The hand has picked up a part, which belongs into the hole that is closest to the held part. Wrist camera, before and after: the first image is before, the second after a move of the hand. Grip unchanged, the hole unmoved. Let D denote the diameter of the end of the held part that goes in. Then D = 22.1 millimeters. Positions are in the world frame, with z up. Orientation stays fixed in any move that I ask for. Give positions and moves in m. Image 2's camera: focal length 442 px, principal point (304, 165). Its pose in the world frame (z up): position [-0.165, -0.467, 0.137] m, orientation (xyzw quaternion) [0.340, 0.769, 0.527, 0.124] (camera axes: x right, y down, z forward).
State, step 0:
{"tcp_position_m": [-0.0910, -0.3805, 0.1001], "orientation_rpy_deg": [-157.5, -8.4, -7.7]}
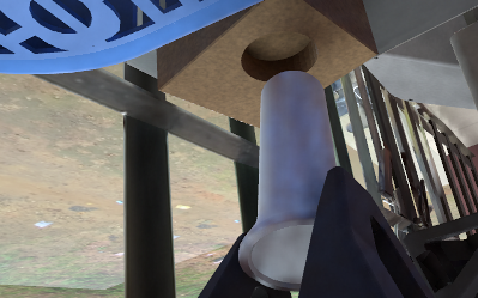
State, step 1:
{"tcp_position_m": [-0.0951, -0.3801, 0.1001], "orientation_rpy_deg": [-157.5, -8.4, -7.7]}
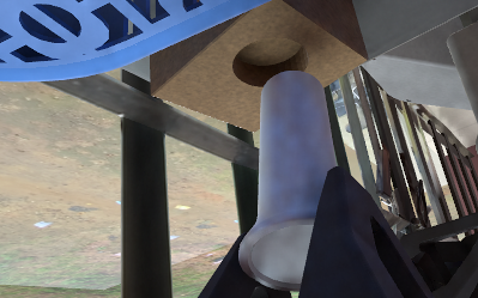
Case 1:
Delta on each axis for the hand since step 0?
[-0.0041, 0.0004, 0.0000]
